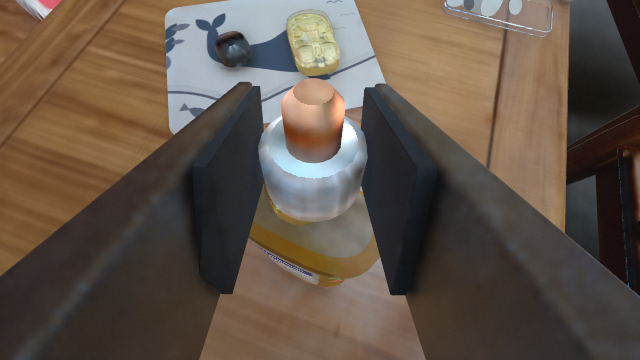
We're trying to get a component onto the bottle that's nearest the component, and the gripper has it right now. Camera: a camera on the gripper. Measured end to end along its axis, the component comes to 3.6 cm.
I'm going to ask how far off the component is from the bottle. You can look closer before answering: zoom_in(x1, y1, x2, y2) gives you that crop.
zoom_in(190, 0, 400, 210)
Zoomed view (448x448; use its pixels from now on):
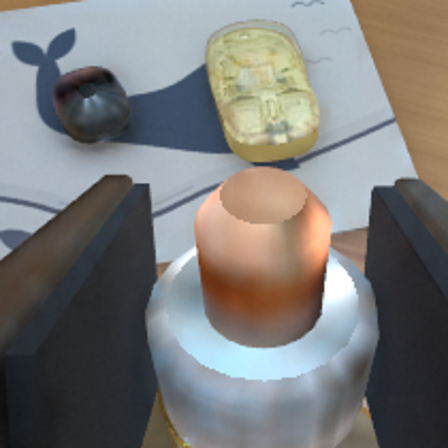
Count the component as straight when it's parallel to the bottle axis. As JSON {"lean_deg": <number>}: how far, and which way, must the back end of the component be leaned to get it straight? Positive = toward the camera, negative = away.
{"lean_deg": 12.2}
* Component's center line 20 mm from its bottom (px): (263, 296)
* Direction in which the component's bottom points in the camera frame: [-0.02, 0.56, 0.83]
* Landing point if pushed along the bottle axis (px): (263, 396)
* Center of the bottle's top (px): (232, 383)
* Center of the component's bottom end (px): (263, 382)
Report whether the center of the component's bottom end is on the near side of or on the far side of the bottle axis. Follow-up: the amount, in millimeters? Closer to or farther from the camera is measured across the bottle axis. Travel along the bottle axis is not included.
2.5 mm to the near side
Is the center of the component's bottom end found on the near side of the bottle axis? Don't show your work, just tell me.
Yes
